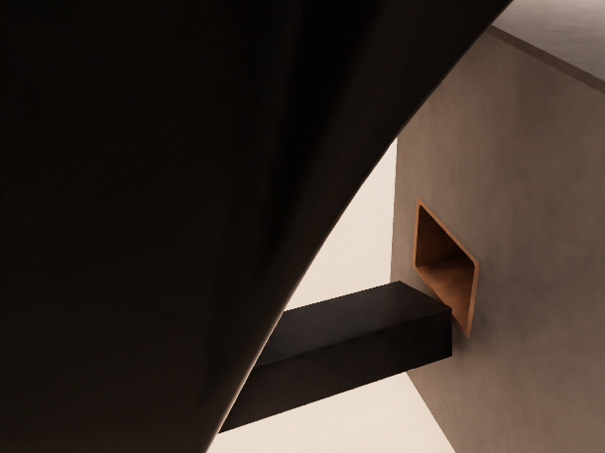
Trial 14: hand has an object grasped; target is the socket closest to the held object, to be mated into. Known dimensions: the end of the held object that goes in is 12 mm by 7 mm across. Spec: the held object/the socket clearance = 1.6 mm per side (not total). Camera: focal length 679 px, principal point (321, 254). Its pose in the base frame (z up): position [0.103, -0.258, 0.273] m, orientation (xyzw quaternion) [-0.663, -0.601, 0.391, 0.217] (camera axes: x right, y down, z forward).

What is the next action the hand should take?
Swing the object's rear end 3° toward the top of the picture and 10° further from the camera, pivoting on its leading end. Turn it 15° clockwise, as seen from its rear end. Move the object 6.1 mm toward the top of the picture and 5.2 mm nearer to the camera. Then slide it straight in.
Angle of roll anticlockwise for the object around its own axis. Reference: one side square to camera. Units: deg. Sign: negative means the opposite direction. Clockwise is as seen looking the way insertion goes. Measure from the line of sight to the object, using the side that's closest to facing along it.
-29
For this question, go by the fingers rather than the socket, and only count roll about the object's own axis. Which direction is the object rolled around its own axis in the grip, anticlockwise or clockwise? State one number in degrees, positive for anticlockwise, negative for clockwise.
10
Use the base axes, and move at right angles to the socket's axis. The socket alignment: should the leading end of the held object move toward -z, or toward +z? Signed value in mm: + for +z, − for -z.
7.8
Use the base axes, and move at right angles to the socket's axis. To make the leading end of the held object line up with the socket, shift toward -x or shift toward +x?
-x
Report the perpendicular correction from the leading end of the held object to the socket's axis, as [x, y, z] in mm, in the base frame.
[-0.7, 1.9, 7.8]
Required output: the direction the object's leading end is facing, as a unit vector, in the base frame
[-0.48, 0.82, -0.32]
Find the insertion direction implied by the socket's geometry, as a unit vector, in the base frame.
[-0.34, 0.91, -0.26]
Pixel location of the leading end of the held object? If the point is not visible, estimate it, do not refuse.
(425, 316)
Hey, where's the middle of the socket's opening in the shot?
(441, 265)
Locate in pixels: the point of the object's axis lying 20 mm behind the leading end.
(291, 356)
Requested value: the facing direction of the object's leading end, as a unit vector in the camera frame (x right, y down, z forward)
[0.89, -0.21, 0.42]
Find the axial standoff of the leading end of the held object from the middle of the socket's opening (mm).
1.7 mm
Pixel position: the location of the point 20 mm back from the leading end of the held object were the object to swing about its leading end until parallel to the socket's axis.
(282, 349)
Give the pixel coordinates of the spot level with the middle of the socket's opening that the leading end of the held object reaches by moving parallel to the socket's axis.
(436, 314)
